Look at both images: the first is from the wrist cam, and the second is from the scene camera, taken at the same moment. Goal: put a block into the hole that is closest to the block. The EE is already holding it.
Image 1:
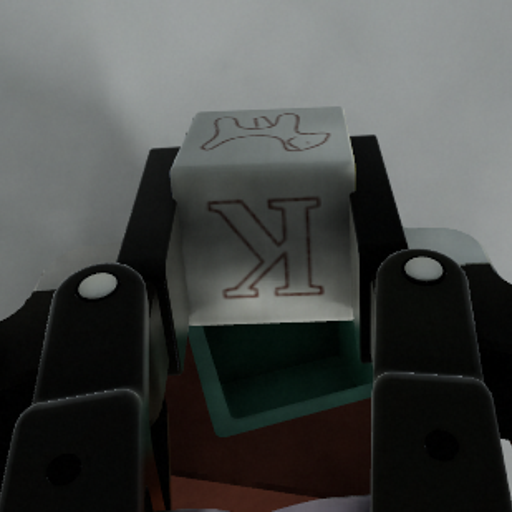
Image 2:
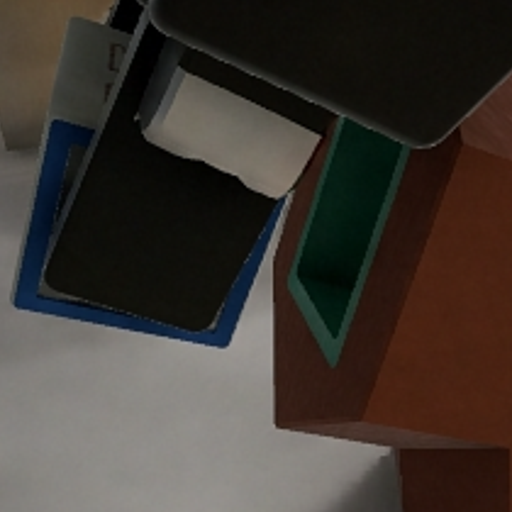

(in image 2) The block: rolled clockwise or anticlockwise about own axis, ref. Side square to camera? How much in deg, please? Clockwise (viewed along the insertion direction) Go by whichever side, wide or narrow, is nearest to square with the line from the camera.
clockwise, 31°
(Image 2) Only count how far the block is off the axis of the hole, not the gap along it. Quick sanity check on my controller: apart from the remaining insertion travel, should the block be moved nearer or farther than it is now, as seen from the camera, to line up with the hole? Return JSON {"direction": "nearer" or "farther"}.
{"direction": "farther"}
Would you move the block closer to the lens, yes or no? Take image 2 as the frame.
No
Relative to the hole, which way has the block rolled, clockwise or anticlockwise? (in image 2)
clockwise
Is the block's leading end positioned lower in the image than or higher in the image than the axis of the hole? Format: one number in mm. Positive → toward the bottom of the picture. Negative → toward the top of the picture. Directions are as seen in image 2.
+3
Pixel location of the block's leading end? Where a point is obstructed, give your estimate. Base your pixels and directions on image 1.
(274, 278)
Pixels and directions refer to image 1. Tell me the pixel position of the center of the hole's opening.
(291, 345)
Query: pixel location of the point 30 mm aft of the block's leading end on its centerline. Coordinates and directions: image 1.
(265, 134)
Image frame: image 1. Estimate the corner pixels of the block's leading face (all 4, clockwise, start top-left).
(206, 243), (347, 237), (358, 323), (185, 329)
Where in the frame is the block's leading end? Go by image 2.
(254, 214)
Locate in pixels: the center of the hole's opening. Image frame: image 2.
(342, 215)
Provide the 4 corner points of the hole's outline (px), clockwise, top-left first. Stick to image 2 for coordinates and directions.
(349, 103), (404, 141), (335, 342), (295, 273)
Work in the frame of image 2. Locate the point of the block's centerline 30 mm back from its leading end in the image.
(40, 157)
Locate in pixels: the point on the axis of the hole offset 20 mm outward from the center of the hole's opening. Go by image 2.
(217, 180)
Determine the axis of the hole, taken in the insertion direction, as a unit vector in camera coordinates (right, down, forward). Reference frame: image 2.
[0.88, 0.19, 0.43]
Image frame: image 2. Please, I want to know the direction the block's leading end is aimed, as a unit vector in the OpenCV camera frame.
[0.89, 0.18, 0.43]
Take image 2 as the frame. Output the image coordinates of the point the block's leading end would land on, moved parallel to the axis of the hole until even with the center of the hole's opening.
(339, 237)
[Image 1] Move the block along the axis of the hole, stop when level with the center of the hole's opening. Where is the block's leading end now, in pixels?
(278, 338)
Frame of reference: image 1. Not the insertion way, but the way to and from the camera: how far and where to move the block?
3 mm closer to the camera
